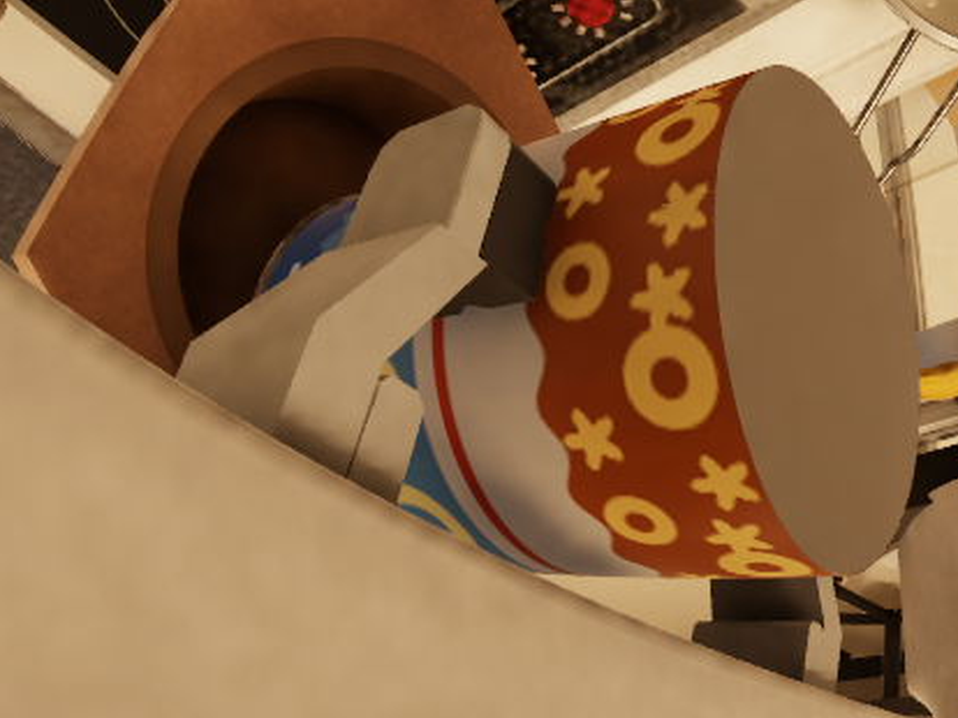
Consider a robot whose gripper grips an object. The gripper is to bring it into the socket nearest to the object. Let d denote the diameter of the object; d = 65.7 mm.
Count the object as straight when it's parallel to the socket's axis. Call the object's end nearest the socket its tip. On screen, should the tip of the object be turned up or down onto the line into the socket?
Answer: up

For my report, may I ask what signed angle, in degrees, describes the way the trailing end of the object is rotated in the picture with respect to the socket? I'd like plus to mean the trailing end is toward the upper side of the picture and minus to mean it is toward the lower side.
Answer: +10°

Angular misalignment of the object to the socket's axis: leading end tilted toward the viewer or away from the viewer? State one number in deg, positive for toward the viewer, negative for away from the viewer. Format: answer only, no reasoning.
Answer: 15

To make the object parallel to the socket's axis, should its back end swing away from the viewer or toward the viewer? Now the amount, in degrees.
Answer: 15° toward

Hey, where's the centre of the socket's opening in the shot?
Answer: (364, 255)

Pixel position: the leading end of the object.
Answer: (401, 378)

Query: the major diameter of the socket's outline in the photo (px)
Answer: 378

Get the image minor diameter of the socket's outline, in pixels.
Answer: 342

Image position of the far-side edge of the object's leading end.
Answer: (525, 386)

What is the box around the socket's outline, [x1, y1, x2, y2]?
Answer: [177, 66, 522, 443]

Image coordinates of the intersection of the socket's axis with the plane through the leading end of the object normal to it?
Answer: (393, 253)

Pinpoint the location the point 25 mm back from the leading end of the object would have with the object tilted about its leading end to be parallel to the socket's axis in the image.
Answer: (476, 393)

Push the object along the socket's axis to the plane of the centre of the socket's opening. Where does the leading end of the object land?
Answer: (371, 371)
